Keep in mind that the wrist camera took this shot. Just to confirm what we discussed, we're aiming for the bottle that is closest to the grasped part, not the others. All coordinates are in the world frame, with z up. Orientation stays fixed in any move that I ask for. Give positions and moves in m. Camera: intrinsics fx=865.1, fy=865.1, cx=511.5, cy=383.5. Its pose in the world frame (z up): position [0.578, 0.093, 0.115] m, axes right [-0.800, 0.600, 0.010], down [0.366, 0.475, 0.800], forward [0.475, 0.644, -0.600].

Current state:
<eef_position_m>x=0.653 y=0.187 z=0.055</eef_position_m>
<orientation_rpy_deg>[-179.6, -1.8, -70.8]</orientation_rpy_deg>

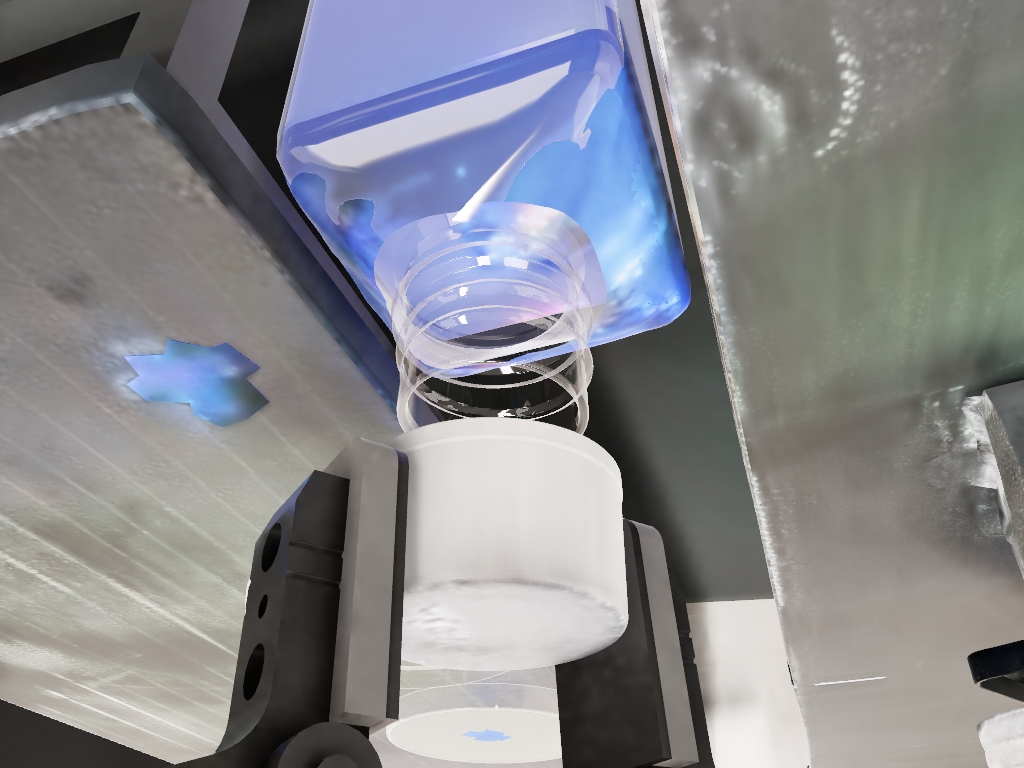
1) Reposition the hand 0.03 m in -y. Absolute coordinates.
x=0.653 y=0.157 z=0.055

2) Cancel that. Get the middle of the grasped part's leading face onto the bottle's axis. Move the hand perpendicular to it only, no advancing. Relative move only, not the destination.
x=0.004 y=0.005 z=0.000

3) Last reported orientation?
[-179.6, -1.8, -70.8]
